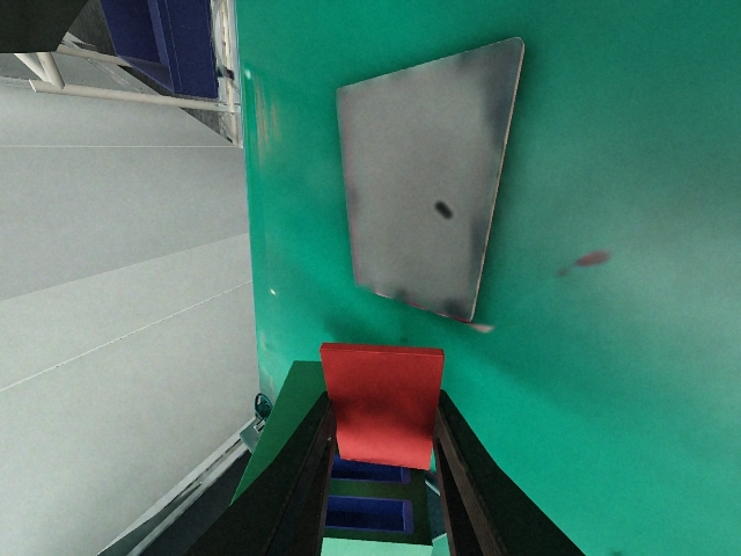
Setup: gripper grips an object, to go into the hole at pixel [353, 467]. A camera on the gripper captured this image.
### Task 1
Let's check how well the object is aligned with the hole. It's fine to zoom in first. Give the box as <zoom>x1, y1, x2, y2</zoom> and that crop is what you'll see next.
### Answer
<zoom>230, 276, 510, 556</zoom>
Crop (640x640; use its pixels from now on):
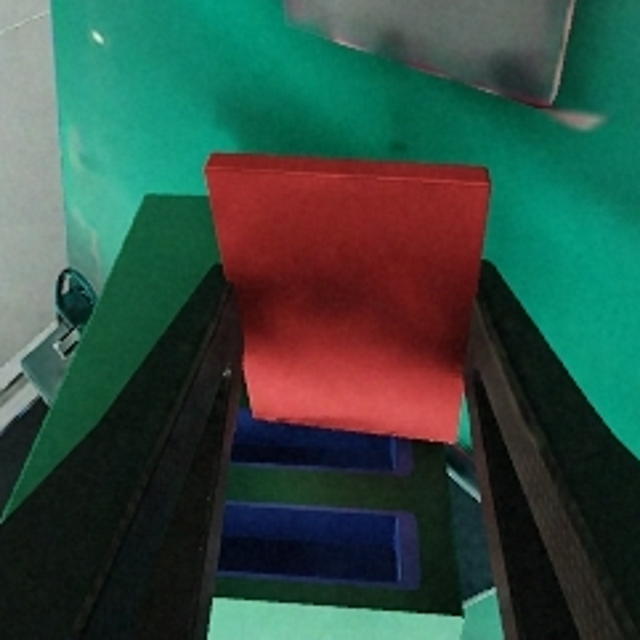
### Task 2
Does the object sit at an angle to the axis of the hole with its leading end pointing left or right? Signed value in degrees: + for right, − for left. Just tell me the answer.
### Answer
0
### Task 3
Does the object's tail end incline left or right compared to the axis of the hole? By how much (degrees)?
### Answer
0°
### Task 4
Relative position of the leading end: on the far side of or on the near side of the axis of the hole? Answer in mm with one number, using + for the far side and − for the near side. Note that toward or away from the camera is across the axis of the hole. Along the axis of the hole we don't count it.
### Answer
0.2
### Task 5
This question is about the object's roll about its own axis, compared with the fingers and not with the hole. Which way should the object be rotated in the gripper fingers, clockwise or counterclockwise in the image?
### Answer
Counterclockwise
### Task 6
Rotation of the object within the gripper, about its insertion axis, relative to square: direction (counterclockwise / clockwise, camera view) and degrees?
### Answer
clockwise, 5°
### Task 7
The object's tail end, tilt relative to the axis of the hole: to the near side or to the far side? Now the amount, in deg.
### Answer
Far side, 1°
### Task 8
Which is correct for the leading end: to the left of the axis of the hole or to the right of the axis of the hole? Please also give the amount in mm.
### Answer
Right, 14.4 mm
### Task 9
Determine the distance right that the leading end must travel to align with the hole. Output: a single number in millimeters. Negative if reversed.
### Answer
-14.4
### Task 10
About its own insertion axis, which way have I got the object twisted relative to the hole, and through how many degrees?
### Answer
Clockwise, through 4 degrees.
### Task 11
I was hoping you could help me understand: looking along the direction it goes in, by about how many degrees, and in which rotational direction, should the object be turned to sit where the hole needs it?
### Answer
4° counterclockwise
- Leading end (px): (353, 421)
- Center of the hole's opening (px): (281, 437)
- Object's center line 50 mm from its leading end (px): (346, 252)
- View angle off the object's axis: 25°
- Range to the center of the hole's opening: 13.7 cm
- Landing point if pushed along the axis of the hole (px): (353, 425)
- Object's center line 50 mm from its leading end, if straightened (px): (348, 257)
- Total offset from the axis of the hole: 14.4 mm
